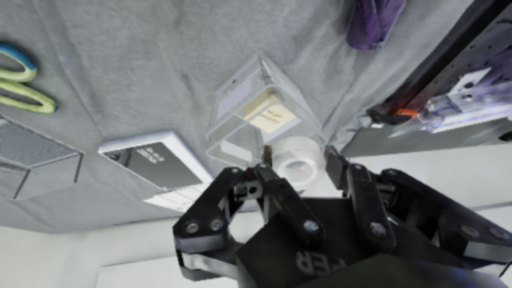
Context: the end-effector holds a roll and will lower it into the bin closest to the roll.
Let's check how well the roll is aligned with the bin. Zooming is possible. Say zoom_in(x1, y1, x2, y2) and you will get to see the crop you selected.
zoom_in(120, 0, 400, 280)
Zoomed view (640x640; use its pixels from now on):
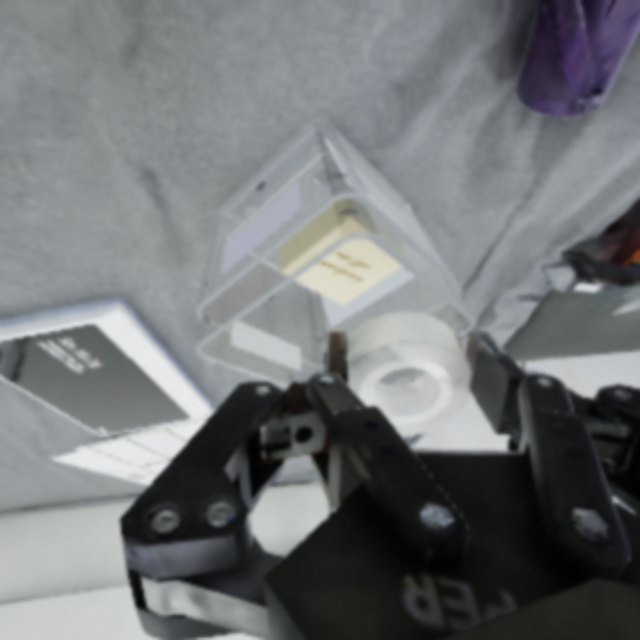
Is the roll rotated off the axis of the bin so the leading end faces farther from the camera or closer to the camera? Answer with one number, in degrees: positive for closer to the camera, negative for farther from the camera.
-21
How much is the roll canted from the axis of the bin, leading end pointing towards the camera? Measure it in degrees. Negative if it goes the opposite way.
-21
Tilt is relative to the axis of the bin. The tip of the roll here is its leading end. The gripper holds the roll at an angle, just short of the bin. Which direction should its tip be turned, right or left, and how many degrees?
Left, 3 degrees
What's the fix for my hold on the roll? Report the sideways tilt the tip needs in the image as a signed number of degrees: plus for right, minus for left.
-3°
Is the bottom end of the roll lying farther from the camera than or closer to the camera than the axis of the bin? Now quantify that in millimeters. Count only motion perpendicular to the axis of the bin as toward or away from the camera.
Closer, 1 mm
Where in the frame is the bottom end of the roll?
(398, 361)
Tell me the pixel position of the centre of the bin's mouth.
(340, 338)
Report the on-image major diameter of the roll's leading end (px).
125 px
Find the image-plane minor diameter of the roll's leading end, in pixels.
91 px
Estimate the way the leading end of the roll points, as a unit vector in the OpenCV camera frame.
[0.01, -0.60, 0.80]
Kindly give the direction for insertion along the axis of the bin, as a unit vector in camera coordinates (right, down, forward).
[-0.13, -0.83, 0.54]
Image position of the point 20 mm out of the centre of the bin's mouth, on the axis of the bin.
(348, 376)
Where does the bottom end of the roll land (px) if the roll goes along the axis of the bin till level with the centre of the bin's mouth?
(388, 326)
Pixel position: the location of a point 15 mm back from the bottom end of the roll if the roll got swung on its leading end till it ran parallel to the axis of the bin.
(407, 393)
